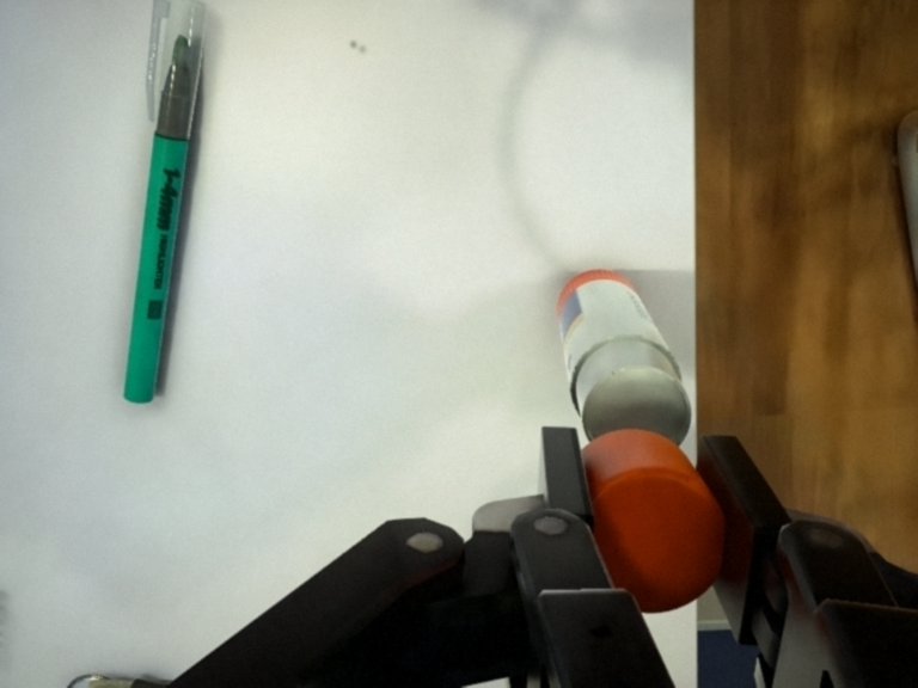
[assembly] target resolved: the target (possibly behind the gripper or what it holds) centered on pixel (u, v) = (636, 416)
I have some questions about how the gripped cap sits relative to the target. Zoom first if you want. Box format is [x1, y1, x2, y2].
[430, 250, 790, 610]
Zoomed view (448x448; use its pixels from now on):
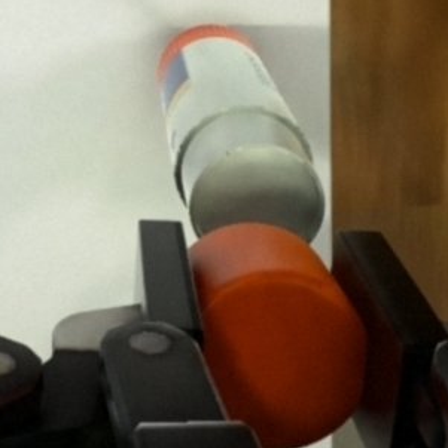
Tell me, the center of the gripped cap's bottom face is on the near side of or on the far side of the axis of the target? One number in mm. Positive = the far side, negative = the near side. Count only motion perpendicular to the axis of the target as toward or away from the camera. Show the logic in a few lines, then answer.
Leading end at (248, 303), target at (256, 207)
Gap along the axis ≈ 18.5 mm
Pushed straight on, it lands at (236, 256)
Its miss has a component of 41.3 px to the far side
Scale that way ≈ 5.14 px/mm
Offset = 41.3 / 5.14 = 8.0 mm
Final answer: 8.0
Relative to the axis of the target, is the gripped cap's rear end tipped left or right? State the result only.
Right
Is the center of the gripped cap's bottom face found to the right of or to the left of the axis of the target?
Left
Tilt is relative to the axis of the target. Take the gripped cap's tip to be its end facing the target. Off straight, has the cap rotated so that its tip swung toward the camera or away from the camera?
Away from the camera
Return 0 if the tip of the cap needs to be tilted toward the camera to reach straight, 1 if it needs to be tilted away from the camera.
0
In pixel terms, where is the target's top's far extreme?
(275, 266)
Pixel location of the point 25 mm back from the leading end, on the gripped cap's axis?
(274, 364)
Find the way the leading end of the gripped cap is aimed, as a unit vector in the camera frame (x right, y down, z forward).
[0.06, -0.17, 0.98]
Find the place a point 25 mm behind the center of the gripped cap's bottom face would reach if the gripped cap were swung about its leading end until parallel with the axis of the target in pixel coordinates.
(271, 384)
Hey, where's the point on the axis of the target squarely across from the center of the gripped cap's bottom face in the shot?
(272, 250)
